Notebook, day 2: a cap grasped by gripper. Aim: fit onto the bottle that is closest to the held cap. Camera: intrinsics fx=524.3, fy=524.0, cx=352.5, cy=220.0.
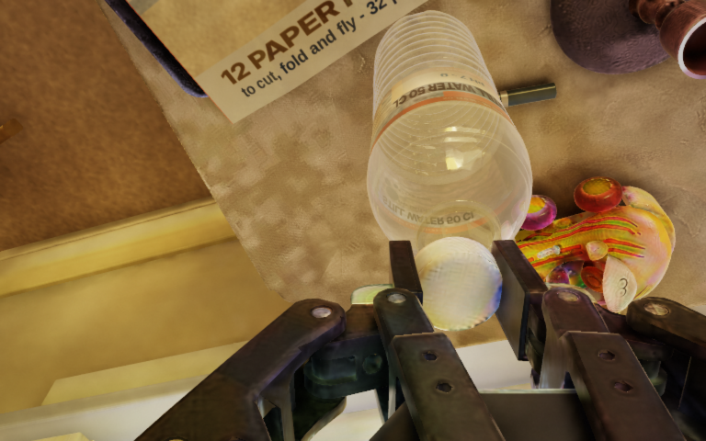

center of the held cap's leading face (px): (452, 276)
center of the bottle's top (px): (461, 261)
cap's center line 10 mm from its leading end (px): (457, 293)
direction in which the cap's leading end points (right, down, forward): [0.00, -0.41, 0.91]
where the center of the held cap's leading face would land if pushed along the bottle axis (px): (450, 263)
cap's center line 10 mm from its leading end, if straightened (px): (455, 299)
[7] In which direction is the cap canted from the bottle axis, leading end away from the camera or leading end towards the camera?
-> away
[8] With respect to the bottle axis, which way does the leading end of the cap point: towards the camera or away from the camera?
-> away
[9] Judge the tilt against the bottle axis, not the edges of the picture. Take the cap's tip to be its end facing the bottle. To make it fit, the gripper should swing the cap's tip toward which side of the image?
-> Right
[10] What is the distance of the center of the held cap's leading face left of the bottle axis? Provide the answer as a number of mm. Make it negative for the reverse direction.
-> 4
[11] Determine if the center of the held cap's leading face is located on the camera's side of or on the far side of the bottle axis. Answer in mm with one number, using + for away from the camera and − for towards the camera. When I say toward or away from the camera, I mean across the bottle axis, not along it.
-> 0
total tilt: 13°
